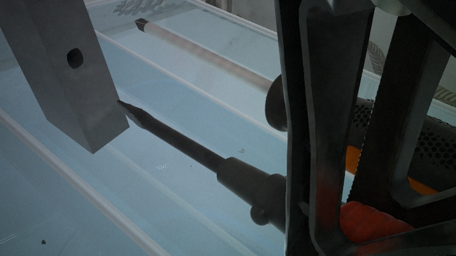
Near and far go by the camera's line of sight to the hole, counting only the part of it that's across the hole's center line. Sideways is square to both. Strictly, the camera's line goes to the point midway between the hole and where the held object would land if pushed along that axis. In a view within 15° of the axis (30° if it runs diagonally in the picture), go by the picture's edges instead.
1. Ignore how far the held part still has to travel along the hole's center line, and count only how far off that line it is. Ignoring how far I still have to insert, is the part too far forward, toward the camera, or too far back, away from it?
It's too far back.
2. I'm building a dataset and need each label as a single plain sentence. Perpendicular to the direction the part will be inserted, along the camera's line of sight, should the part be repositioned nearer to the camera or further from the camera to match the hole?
It should be repositioned nearer to the camera.
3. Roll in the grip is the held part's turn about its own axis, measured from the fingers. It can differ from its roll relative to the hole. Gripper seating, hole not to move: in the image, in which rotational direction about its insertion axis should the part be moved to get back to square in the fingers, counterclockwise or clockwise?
Clockwise
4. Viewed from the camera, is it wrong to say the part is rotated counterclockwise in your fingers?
No
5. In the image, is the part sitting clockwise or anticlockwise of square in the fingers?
anticlockwise
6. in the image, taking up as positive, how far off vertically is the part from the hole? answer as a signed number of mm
-5.2 mm
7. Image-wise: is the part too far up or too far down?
Too far down
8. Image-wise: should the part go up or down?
Up
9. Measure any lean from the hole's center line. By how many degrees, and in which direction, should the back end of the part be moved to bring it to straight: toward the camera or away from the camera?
5°, away from the camera
